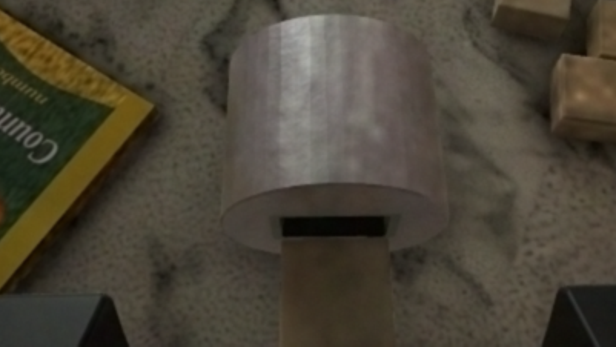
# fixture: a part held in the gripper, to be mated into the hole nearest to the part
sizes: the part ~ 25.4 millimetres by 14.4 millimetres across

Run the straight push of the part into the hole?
No. Roll the part 2° clockwise, as seen from its rear end. Shift the part 2.7 mm farther from the camera. Then guide it straight in.
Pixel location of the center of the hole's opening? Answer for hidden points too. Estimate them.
[334, 226]
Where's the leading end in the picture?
[335, 246]
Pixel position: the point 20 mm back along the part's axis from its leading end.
[337, 332]
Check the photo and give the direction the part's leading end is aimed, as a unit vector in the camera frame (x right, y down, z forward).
[-0.01, -0.85, 0.52]
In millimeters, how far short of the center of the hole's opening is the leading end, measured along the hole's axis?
5.7 mm
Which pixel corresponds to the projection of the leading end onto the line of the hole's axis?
[335, 249]
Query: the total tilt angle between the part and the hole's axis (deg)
1°
